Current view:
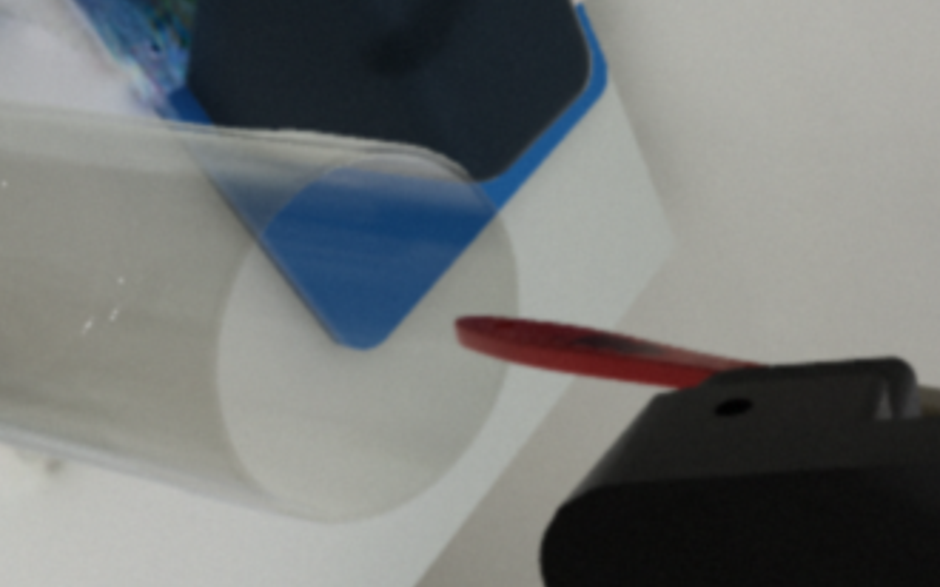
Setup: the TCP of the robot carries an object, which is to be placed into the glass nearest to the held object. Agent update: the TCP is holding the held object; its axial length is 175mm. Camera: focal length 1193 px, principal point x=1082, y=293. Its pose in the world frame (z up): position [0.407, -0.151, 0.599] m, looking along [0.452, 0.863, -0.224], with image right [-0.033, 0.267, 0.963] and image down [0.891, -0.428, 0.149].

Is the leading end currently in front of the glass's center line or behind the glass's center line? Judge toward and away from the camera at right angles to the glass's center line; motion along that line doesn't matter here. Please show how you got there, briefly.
Leading end at x=459, y=329, glass at x=388, y=335
Gap along the axis ≈ 27.7 mm
Pushed straight in, it lands at x=347, y=308
Its miss has a component of 47.0 px toward the viewer
Scale that way ≈ 3.7 px/mm
Offset = 47.0 / 3.7 = 12.7 mm
So: in front
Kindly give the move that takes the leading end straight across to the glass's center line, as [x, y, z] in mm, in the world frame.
[10.6, 8.0, 0.0]
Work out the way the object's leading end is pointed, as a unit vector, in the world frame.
[0.14, 0.20, -0.97]
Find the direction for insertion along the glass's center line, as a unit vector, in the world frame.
[0.00, 0.00, -1.00]
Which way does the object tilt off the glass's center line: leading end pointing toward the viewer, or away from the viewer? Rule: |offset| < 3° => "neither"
away
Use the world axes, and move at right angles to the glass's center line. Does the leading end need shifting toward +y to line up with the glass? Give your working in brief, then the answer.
Move toward the bottom of the picture ≈ 4.0 mm, along [0.81, -0.58, 0.00]
Move away from the viewer ≈ 12.7 mm, along [0.58, 0.81, 0.00]
y: 4.0 × -0.58 + 12.7 × 0.81 = 8.0 mm
So: yes
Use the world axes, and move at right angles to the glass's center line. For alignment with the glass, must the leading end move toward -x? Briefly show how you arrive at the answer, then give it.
Move toward the bottom of the picture ≈ 4.0 mm, along [0.81, -0.58, 0.00]
Move away from the viewer ≈ 12.7 mm, along [0.58, 0.81, 0.00]
x: 4.0 × 0.81 + 12.7 × 0.58 = 10.6 mm
So: no
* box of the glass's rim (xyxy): [220, 156, 514, 514]
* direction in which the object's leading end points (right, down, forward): [-0.88, -0.10, 0.46]
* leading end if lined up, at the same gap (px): x=496, y=355
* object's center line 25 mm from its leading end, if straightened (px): x=566, y=348
